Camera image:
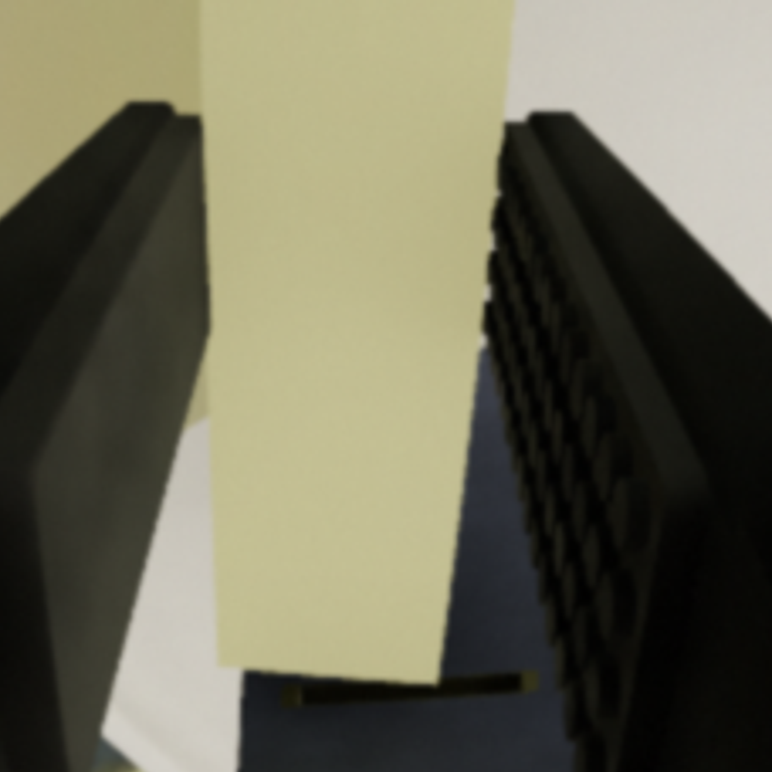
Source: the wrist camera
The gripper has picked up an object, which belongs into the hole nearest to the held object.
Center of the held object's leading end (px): [327, 673]
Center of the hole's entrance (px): [410, 689]
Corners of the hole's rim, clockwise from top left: [298, 686], [520, 673], [523, 691], [298, 705]
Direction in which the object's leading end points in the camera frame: [-0.03, 0.84, 0.54]
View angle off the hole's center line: 41°
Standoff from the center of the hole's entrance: 5 mm
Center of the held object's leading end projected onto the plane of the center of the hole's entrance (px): [330, 703]

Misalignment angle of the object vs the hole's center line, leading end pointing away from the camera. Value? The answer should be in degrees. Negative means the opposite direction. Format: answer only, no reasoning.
0

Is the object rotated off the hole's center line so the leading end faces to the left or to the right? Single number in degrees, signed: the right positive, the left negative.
-5

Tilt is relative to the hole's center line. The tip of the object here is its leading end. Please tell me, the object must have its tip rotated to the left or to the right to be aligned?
To the right.

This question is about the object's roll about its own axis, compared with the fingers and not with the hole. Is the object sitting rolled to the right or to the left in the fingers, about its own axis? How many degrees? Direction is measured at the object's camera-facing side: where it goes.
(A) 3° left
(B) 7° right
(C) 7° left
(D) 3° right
A

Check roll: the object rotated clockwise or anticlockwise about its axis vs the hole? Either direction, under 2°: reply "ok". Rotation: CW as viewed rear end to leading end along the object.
Clockwise

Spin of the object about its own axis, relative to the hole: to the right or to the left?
Left
